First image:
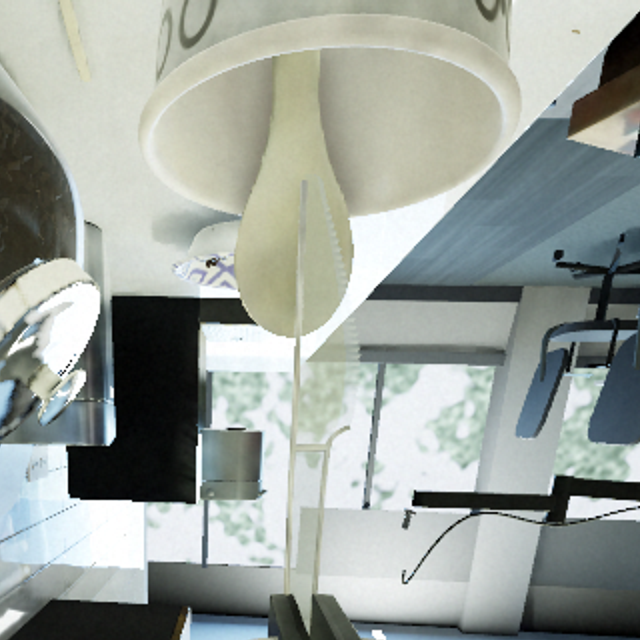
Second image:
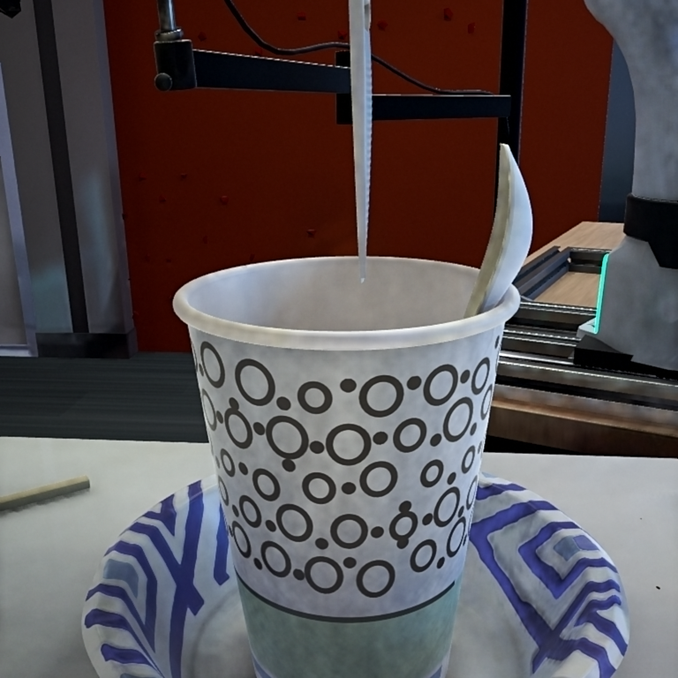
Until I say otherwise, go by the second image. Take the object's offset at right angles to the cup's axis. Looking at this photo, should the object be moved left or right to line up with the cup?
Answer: It should be moved left.
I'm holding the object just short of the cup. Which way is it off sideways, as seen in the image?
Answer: Right.
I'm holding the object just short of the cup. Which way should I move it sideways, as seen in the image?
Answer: Left.
